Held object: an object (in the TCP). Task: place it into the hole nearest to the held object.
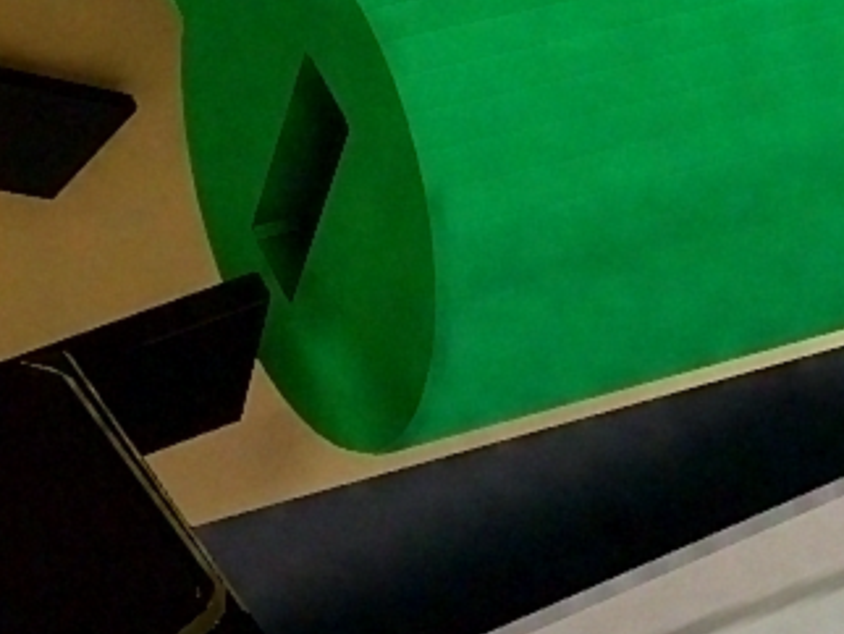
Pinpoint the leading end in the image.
(249, 346)
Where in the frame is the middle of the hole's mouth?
(298, 180)
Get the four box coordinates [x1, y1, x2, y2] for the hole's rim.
[250, 48, 350, 306]
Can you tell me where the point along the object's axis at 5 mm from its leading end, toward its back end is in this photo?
(142, 385)
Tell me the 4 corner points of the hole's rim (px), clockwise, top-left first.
(306, 48), (350, 127), (290, 306), (250, 229)
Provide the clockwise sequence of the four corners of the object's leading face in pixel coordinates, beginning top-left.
(256, 269), (273, 298), (243, 420), (227, 392)
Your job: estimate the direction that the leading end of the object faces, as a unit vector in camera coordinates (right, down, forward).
[0.91, -0.27, 0.31]
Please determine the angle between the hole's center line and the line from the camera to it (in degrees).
66.2°
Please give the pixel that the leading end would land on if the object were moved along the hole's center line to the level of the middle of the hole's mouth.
(365, 317)
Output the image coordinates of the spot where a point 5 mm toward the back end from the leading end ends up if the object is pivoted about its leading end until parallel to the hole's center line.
(141, 374)
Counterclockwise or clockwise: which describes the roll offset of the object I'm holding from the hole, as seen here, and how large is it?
Clockwise, 2.2°.
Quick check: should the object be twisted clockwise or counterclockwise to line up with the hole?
counterclockwise
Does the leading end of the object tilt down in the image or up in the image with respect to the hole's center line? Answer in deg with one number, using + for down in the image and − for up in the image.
-5.4
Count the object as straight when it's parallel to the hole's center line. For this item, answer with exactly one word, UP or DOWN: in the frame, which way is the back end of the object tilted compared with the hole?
DOWN
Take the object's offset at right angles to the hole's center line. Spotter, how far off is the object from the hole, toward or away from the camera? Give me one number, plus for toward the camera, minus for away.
+3.3 mm
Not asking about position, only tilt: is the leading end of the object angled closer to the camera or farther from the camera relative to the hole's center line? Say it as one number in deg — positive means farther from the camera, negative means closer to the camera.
-2.6
